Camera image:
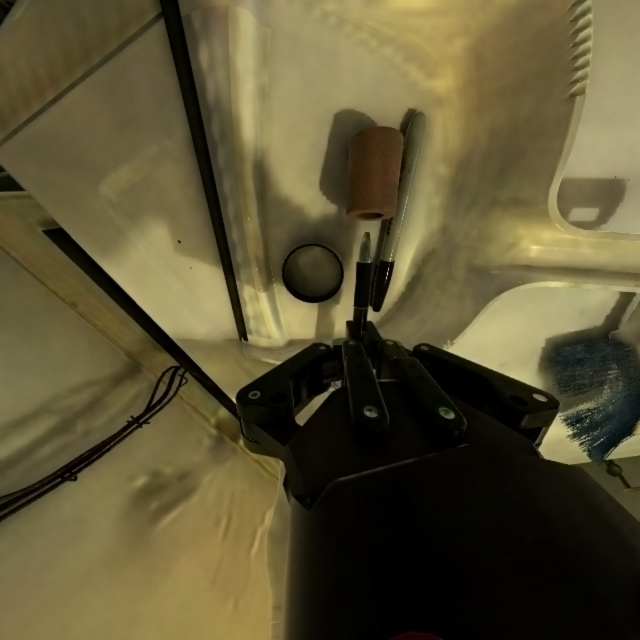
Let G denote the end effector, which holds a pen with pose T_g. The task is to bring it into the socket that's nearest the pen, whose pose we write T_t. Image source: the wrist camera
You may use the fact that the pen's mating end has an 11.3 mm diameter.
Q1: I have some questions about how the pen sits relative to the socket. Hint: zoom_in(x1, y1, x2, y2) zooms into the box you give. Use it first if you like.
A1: zoom_in(320, 190, 420, 290)
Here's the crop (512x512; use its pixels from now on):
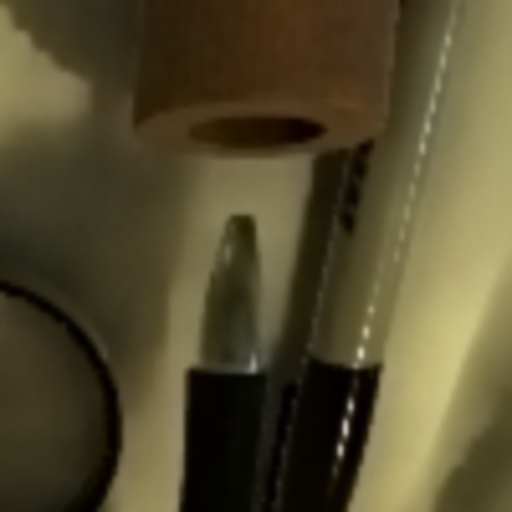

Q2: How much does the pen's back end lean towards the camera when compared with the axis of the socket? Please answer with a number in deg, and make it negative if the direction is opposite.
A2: -8

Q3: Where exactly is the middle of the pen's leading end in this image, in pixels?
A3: (241, 214)

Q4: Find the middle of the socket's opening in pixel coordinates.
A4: (255, 132)

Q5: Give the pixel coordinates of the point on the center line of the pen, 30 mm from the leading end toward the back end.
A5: (223, 449)

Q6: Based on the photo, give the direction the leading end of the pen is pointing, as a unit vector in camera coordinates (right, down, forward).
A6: [0.00, -0.93, -0.37]

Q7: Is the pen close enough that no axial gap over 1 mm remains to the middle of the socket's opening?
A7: no

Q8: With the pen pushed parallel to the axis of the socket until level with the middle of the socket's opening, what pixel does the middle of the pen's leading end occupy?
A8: (247, 136)

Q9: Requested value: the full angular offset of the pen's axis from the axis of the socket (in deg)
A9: 8°
